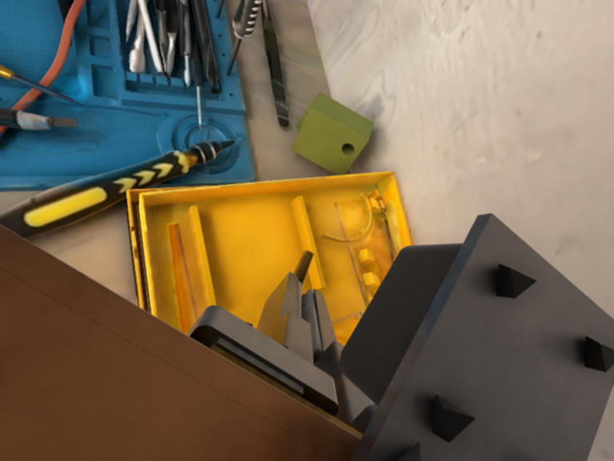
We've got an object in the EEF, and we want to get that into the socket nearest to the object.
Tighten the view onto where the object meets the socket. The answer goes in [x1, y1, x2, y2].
[200, 90, 470, 360]
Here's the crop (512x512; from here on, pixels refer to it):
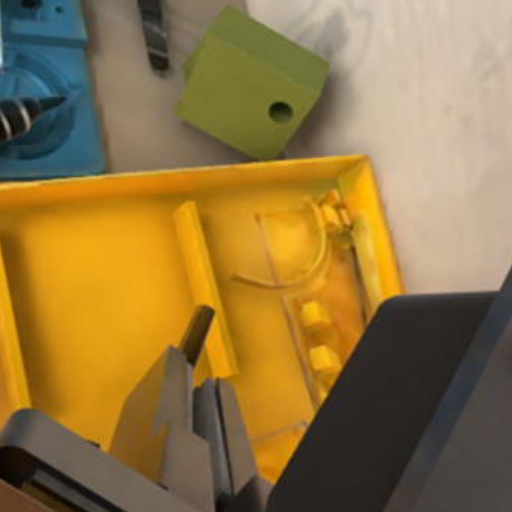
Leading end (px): (207, 308)
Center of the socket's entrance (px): (280, 112)
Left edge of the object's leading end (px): (198, 304)
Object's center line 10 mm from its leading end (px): (191, 345)
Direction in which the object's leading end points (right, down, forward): [0.37, -0.83, 0.42]
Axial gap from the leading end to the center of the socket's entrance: 90.5 mm
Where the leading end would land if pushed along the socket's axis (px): (285, 98)
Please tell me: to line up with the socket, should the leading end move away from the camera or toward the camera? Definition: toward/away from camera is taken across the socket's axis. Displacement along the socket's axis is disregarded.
Away
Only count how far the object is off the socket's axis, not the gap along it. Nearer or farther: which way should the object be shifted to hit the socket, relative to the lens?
Farther
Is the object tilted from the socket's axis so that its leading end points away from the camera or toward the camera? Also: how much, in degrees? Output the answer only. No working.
Toward, 14°
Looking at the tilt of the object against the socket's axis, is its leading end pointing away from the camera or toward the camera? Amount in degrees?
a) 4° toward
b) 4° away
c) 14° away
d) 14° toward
d
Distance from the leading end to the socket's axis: 5.7 mm
